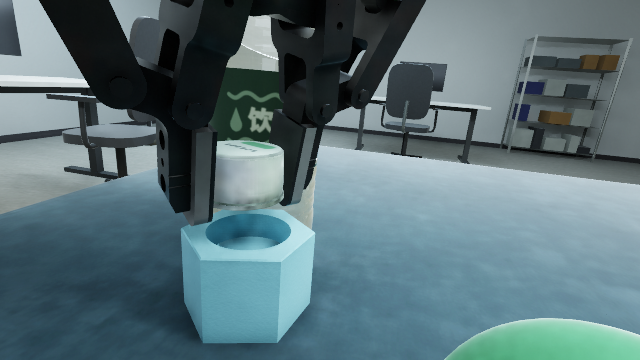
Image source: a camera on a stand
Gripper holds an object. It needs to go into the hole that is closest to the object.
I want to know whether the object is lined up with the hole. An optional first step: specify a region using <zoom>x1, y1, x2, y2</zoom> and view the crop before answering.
<zoom>120, 50, 330, 260</zoom>
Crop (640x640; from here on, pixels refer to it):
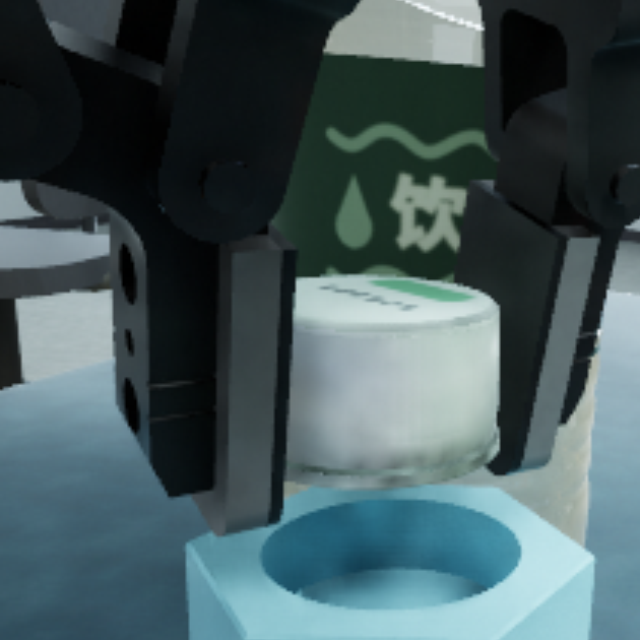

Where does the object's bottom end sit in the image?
x=373, y=443

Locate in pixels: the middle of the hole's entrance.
x=394, y=547

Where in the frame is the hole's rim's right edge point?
x=520, y=545

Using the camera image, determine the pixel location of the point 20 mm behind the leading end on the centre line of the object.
x=373, y=297

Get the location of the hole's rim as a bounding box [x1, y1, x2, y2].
[260, 498, 521, 610]

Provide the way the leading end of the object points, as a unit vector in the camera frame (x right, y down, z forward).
[-0.07, 0.96, 0.28]

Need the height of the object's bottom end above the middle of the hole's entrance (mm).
15.6 mm

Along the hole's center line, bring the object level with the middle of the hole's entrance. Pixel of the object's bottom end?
x=372, y=549
